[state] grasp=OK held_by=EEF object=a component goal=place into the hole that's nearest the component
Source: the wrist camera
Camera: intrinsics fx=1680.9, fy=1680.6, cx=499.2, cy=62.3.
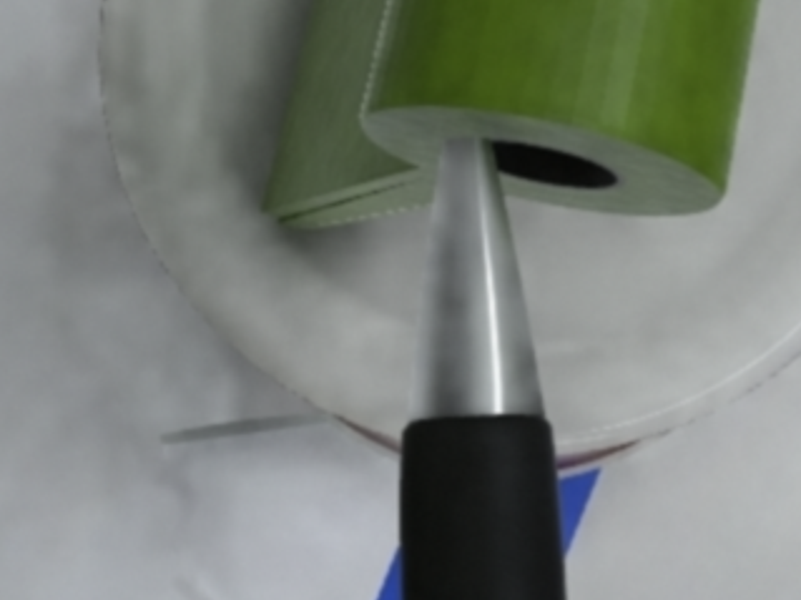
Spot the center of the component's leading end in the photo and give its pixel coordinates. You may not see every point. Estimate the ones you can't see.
x=466, y=142
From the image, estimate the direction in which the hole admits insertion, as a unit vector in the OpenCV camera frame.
[0.21, -0.94, 0.27]
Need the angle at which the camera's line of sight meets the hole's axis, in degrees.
77°
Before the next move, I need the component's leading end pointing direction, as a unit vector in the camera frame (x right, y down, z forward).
[-0.04, -0.96, 0.27]
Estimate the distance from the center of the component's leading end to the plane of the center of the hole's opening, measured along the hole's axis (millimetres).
1.5 mm
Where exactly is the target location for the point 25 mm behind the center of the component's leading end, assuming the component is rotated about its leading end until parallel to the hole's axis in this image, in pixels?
x=385, y=506
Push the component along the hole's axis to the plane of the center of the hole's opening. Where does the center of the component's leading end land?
x=471, y=121
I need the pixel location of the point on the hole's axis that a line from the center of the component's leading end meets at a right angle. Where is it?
x=536, y=184
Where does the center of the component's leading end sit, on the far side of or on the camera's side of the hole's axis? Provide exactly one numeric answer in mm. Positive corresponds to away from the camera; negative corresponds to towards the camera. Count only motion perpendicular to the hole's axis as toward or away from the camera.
-8.9
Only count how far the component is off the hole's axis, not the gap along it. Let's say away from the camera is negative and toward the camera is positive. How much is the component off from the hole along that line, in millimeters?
+8.9 mm
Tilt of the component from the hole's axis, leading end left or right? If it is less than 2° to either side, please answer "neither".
left
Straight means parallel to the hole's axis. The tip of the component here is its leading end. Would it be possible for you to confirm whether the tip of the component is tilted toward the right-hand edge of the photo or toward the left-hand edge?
It is tilted toward the left-hand edge.
